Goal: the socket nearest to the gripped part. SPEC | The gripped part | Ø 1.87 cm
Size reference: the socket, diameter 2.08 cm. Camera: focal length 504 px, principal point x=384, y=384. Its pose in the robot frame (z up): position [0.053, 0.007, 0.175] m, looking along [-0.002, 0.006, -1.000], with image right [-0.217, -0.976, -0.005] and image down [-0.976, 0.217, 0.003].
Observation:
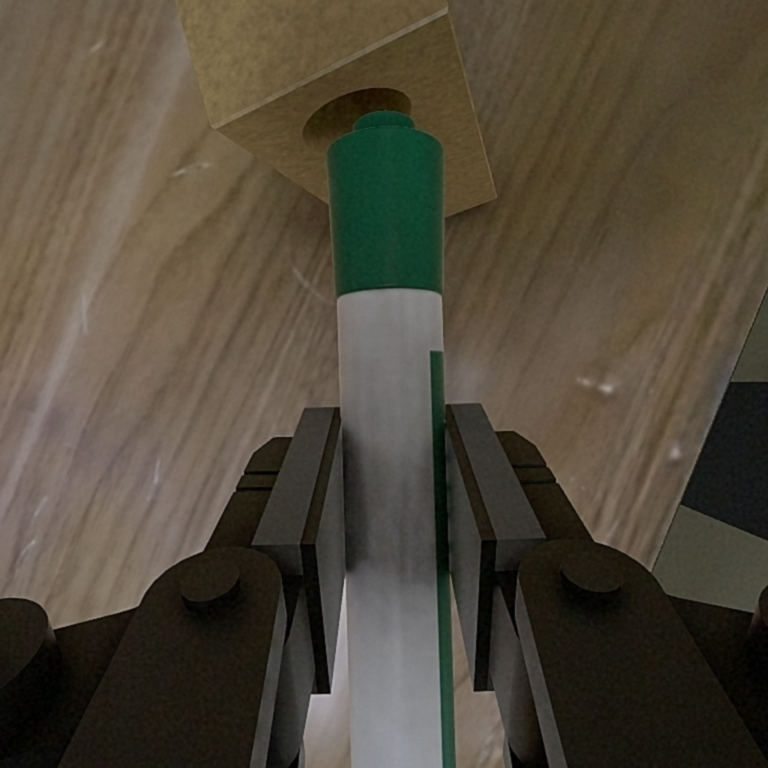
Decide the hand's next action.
Swing the gripped part's tail end 14° right, pivoting on its leading end. Shift the gripped part 4 mm left and 13 mm to the far side. Then push it straight in.
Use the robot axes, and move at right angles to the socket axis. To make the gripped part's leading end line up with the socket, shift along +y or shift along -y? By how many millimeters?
+y, 3 mm
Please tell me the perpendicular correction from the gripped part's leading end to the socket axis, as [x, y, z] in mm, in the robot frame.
[-0.2, 2.9, -12.9]
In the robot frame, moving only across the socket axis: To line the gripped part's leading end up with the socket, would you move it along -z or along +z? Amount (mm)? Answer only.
-z, 13 mm
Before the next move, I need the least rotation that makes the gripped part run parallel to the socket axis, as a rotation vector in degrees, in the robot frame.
[0, 0, 14]
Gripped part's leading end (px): x=384, y=126
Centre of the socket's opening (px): x=357, y=124
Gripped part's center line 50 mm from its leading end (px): x=393, y=441
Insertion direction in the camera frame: [-0.27, -0.96, 0.00]
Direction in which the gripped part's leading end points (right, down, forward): [-0.03, -1.00, 0.00]
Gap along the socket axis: 8 mm
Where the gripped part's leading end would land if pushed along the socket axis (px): x=370, y=77
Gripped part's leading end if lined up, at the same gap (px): x=369, y=166
